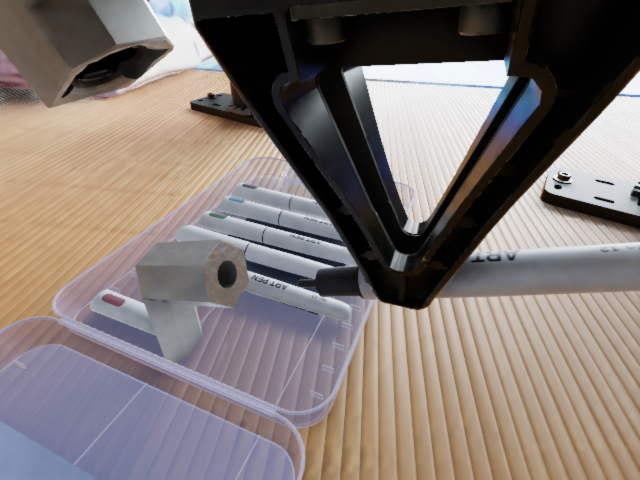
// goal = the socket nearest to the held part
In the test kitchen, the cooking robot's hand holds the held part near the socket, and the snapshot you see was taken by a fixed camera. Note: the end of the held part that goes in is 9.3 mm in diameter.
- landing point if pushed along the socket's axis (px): (225, 281)
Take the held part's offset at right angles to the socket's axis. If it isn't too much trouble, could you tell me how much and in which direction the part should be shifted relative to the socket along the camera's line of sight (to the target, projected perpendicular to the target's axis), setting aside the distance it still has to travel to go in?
1 mm away from the camera
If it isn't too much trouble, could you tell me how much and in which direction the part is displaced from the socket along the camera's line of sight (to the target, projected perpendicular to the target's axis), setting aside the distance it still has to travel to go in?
1 mm toward the camera
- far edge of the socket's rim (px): (236, 274)
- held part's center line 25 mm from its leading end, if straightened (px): (369, 285)
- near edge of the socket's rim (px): (217, 274)
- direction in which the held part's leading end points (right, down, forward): [-0.86, 0.11, 0.51]
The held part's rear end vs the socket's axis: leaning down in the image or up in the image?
up
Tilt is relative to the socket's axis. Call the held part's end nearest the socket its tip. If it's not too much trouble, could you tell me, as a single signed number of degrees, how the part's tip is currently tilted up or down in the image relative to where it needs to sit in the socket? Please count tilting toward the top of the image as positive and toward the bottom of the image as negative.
-4°
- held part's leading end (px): (298, 283)
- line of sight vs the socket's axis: 48 deg
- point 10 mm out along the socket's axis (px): (248, 274)
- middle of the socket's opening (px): (227, 274)
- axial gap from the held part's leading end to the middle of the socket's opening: 0.032 m
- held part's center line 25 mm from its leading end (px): (367, 279)
